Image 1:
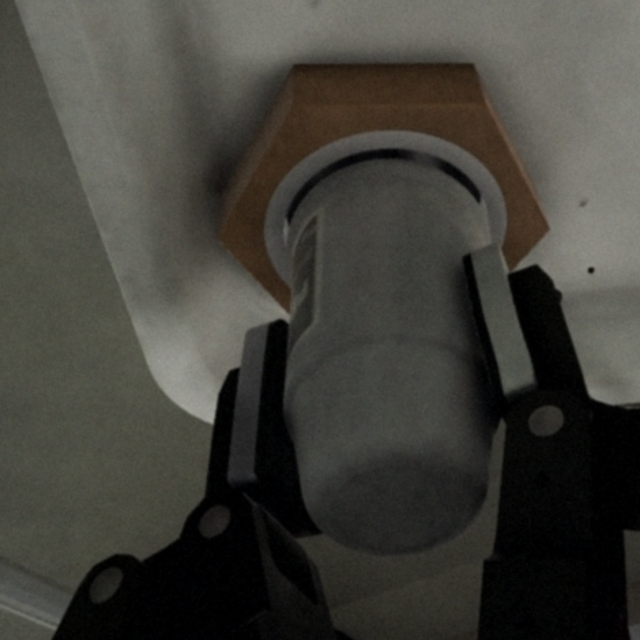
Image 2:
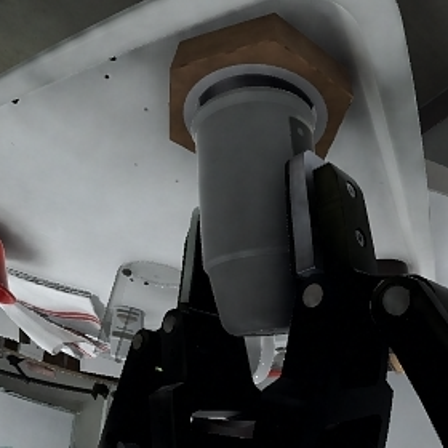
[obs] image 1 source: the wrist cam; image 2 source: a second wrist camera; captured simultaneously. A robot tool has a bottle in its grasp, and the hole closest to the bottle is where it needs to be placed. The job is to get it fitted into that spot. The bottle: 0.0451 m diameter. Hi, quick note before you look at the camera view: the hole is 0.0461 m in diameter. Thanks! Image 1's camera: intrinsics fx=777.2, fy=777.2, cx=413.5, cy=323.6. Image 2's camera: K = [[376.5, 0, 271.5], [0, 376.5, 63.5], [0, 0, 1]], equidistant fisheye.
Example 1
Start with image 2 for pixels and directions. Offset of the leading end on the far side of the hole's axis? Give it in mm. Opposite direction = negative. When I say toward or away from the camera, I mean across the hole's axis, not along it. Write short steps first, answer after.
Image 2: leading end at (253, 127), hole at (255, 121)
Image 1: leading end at (389, 249), hole at (387, 235)
Let g be the gap along the axis, d the offset away from image 2's camera, and s the offset to the right in image 2
s ≈ -0.6 mm
In image 2 it looks 2.0 mm out along the axis: 0.72 g + 0.69 d = 2.0
In image 1 it looks 3.2 mm out along the axis: 0.64 g - 0.67 d - 0.38 s = 3.2
Solving: g = 3.7 mm, d = -0.9 mm
Answer: -0.9

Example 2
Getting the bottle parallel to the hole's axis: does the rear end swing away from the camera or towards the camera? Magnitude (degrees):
towards, 6 degrees

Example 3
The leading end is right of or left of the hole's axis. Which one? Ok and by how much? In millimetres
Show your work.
Leading end at (253, 127), hole at (255, 121)
Gap along the axis ≈ 3.7 mm
Pushed straight in, it lands at (253, 119)
Its miss has a component of 1.7 px left
Scale that way ≈ 2.67 px/mm
Offset = 1.7 / 2.67 = 0.6 mm
Answer: left, 0.6 mm
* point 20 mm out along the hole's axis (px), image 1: (394, 297)
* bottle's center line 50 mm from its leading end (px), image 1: (392, 405)
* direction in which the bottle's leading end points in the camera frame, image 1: [-0.04, -0.61, 0.79]
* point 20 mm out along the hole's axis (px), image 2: (252, 163)
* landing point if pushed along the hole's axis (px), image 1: (388, 239)

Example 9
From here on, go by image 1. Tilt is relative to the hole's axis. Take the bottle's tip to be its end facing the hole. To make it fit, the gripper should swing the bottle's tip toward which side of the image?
Left

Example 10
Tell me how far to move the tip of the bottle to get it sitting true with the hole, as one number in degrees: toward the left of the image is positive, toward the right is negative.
3°
